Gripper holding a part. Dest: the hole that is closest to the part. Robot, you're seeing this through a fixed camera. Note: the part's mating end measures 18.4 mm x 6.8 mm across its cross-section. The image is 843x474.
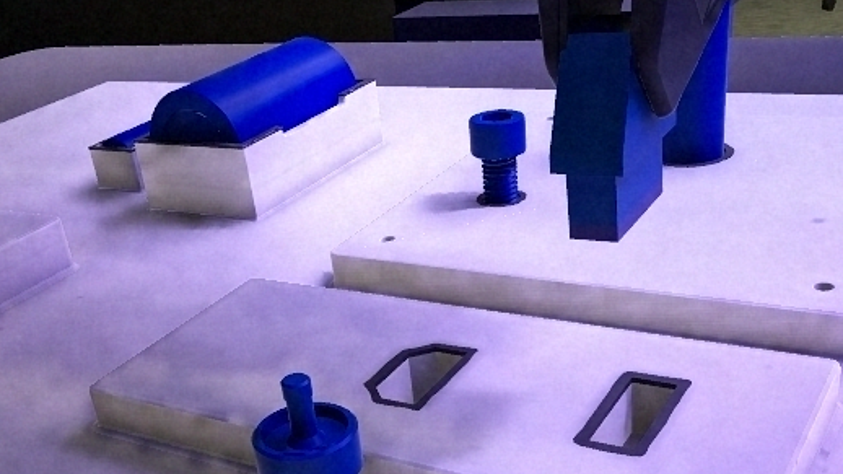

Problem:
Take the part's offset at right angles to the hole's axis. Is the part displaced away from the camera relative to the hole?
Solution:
Yes

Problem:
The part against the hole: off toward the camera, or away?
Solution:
away

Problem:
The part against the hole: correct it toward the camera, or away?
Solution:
toward the camera

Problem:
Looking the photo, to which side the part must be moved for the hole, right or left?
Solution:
Right
